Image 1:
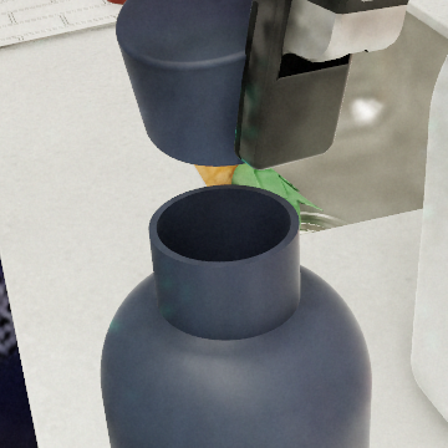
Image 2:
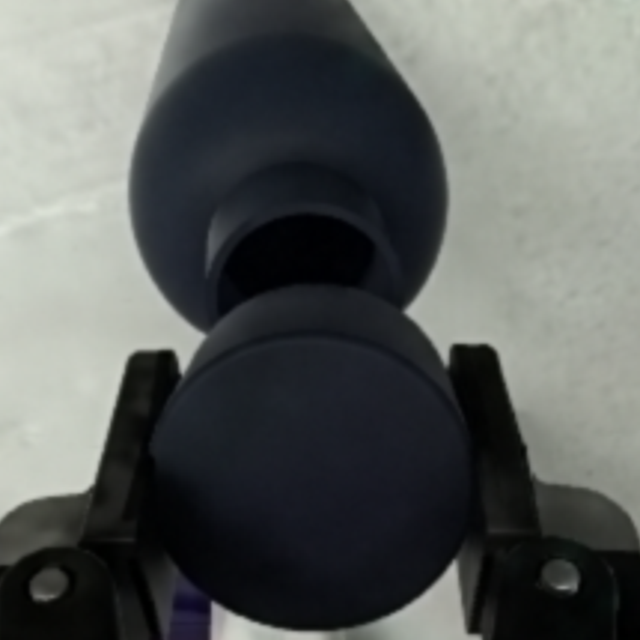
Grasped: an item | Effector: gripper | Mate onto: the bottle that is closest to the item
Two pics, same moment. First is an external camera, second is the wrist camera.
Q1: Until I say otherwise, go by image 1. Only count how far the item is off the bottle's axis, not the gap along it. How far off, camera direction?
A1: 2.3 mm too far from the camera.
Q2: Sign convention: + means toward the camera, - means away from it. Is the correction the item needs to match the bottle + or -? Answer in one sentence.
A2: The correction is +.
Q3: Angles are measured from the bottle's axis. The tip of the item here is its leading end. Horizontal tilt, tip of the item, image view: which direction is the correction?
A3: Left
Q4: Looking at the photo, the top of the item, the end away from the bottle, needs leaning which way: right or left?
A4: right
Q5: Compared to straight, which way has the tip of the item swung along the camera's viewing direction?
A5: Away from the camera
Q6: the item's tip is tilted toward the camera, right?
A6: no
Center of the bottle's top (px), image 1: [222, 223]
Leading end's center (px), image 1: [235, 105]
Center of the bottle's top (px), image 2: [306, 299]
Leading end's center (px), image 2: [318, 415]
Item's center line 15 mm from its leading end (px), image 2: [315, 453]
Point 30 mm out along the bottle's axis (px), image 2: [320, 386]
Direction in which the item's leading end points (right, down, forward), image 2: [-0.01, -0.38, 0.93]
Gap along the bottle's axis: 30.6 mm
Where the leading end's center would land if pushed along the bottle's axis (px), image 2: [304, 324]
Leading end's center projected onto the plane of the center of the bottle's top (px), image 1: [241, 217]
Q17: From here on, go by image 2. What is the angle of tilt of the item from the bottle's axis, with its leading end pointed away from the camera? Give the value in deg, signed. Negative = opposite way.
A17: +14
